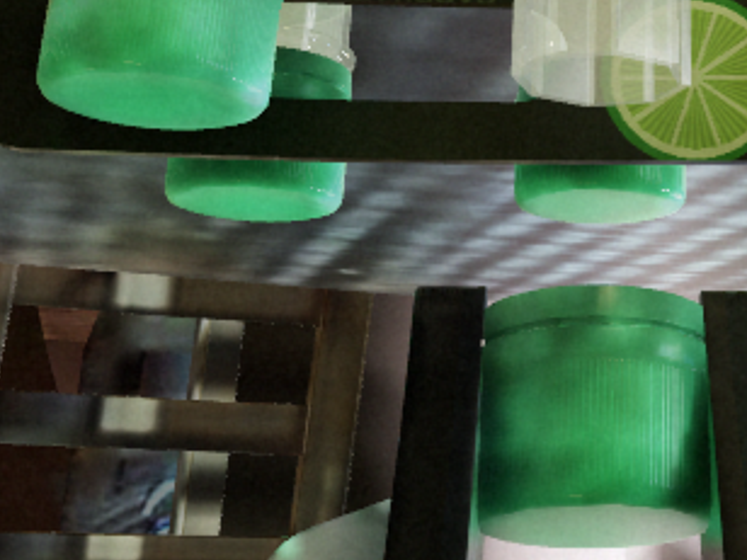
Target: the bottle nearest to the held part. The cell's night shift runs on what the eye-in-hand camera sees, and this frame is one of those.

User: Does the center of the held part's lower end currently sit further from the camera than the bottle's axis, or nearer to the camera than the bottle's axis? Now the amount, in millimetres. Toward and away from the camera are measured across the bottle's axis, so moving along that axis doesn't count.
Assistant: 2.0 mm nearer
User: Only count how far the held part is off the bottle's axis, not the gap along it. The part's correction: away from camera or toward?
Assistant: Away from the camera.
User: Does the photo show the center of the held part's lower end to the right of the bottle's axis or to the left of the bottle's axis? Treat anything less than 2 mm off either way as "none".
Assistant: none
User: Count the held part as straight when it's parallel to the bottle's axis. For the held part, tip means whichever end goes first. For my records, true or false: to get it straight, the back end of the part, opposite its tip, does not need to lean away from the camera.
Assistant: False
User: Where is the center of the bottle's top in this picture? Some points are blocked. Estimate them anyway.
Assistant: (602, 80)
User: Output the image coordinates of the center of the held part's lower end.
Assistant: (594, 323)
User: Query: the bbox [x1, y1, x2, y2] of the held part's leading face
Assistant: [475, 283, 712, 357]
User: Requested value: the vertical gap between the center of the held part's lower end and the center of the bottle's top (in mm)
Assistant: 27.9
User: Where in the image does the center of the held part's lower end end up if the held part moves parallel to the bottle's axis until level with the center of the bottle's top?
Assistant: (597, 75)
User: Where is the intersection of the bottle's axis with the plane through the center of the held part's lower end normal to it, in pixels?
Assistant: (599, 326)
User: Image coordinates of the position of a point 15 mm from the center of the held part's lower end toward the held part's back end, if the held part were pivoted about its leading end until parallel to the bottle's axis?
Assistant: (592, 472)
